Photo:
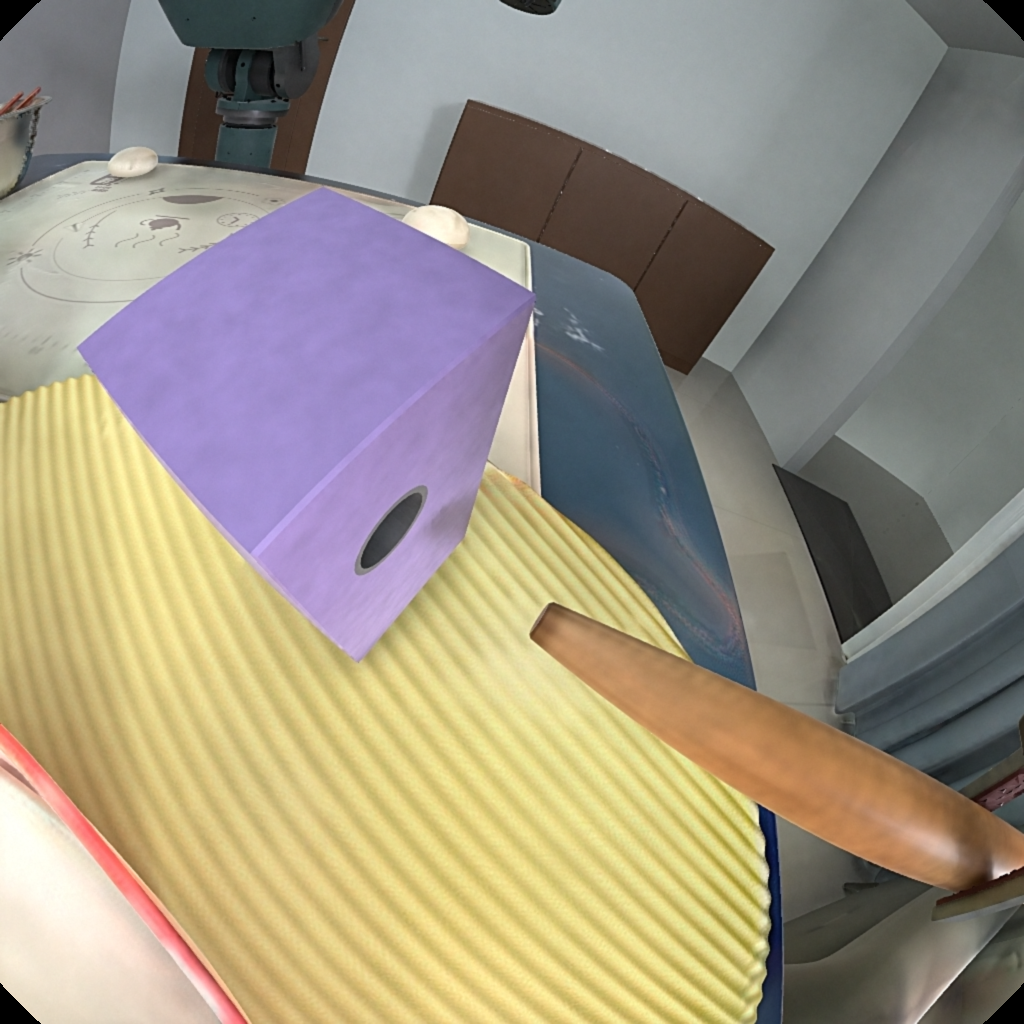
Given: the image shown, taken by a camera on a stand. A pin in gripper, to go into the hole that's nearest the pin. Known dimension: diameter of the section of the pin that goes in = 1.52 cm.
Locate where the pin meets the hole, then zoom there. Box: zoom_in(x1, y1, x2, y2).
zoom_in(260, 240, 850, 830)
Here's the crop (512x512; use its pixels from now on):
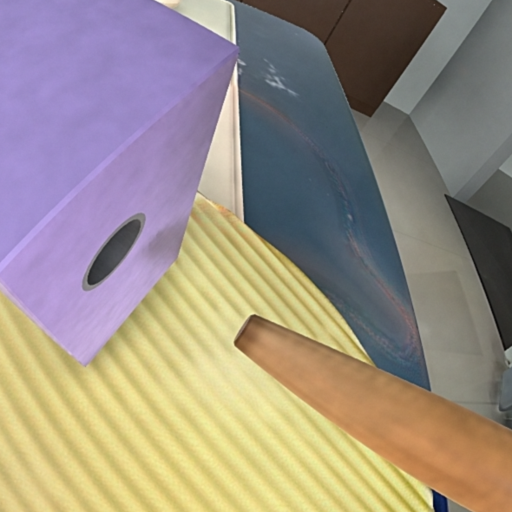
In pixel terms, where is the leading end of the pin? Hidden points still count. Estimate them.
[242, 328]
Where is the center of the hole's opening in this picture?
[114, 252]
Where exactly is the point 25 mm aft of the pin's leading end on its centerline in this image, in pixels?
[337, 386]
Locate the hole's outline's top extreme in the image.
[140, 220]
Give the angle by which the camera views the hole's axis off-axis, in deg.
74
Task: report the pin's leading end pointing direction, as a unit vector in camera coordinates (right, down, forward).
[-0.84, -0.53, 0.07]
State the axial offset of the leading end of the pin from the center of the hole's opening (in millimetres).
30
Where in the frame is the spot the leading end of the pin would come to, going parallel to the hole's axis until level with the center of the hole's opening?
[130, 244]
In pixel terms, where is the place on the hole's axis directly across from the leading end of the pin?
[233, 343]
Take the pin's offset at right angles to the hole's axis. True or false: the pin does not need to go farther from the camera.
True
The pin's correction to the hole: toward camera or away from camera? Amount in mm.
Toward camera, 6 mm.
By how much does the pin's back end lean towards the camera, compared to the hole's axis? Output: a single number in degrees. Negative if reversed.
-1
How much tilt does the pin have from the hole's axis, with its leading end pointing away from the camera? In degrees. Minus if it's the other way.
-1
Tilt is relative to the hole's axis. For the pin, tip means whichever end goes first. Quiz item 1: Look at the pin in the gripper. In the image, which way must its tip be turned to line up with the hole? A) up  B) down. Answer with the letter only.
A
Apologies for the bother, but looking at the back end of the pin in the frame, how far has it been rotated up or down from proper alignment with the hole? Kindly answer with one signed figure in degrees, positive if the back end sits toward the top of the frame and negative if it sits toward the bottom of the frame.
+4°
